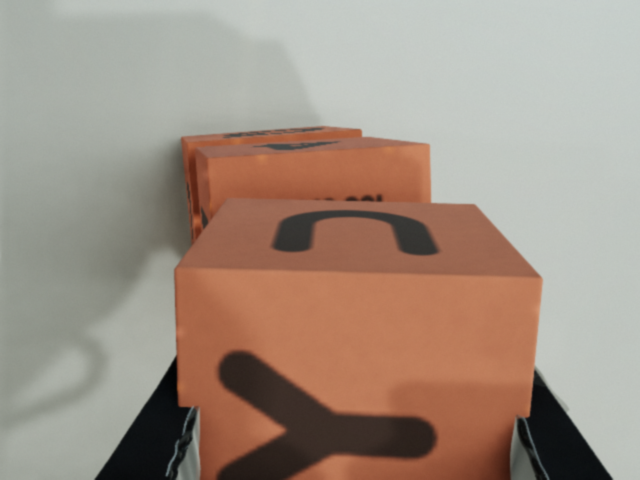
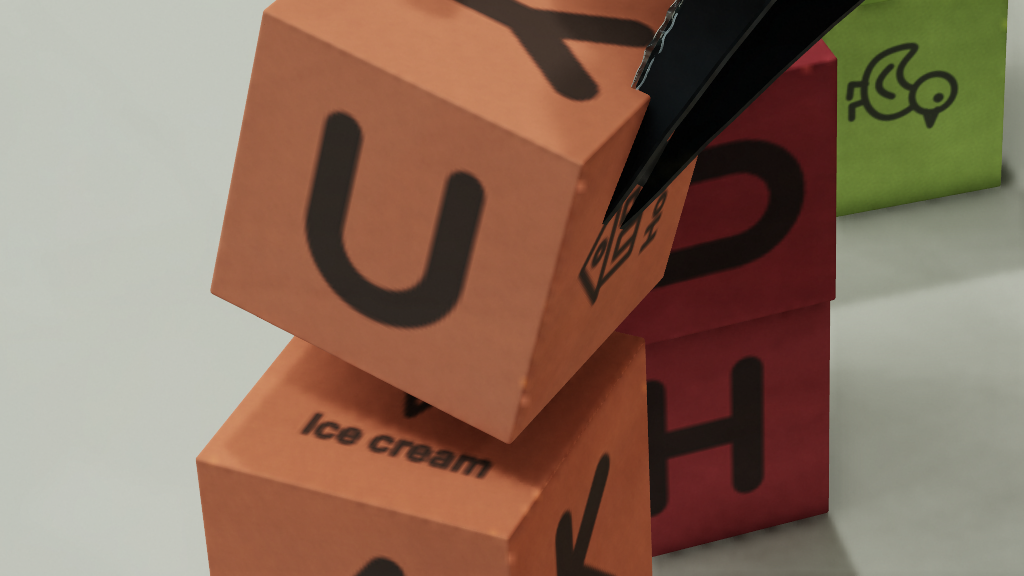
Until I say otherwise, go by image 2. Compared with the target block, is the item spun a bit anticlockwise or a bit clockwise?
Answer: clockwise
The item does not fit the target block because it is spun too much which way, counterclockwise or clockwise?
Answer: clockwise
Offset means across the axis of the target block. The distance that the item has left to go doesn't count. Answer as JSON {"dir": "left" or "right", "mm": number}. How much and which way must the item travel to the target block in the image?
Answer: {"dir": "left", "mm": 4}
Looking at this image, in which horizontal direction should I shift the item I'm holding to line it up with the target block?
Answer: To the left.
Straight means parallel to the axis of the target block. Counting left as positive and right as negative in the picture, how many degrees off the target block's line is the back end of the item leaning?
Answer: -14°
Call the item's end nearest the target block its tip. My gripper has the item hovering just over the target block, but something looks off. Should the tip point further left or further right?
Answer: Further right.
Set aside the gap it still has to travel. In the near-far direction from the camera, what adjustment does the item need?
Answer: Move it nearer the camera.
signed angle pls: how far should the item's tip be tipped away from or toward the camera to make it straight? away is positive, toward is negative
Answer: -3°
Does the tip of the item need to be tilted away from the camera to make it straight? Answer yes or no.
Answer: no
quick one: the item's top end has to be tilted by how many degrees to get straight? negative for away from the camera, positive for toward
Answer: -3°
